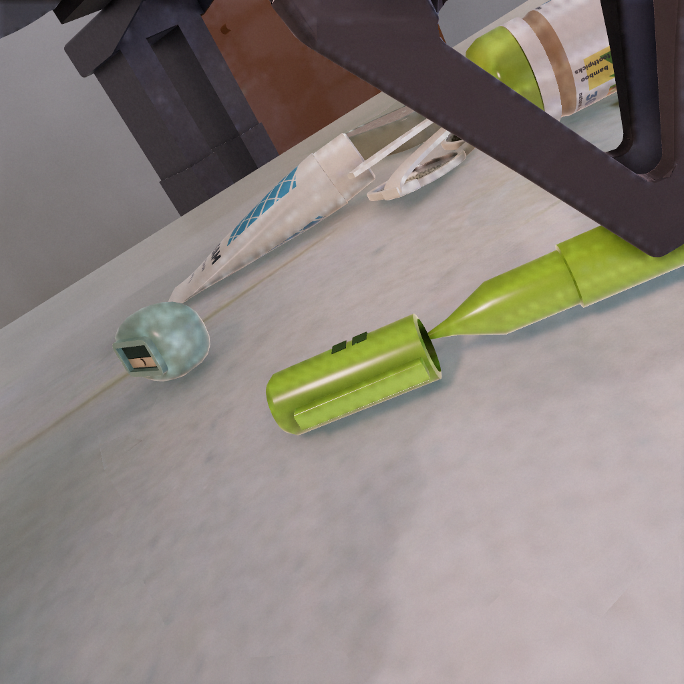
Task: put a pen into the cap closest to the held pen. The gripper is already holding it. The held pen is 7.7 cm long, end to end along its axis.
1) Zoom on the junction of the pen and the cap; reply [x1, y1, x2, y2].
[350, 260, 540, 450]
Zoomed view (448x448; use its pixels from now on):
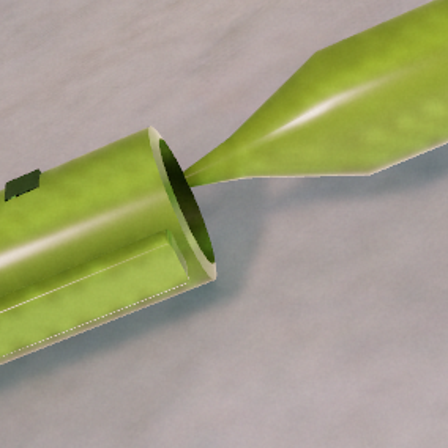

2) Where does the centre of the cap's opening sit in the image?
(186, 200)

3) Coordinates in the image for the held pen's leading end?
(187, 179)

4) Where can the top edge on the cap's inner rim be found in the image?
(159, 138)

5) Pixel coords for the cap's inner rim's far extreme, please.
(194, 197)

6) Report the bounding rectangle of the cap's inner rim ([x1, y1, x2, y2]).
[158, 138, 214, 264]

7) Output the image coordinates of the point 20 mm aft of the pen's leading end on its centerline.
(396, 90)

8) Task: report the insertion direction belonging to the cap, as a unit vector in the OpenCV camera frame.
[-0.89, 0.38, 0.25]

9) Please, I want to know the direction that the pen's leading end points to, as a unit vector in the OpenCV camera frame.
[-0.89, 0.39, 0.25]

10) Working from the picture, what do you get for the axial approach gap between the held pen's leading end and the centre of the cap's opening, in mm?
1 mm

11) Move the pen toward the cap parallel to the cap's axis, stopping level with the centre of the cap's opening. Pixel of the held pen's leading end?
(177, 183)

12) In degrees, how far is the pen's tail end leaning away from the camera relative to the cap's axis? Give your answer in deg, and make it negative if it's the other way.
0
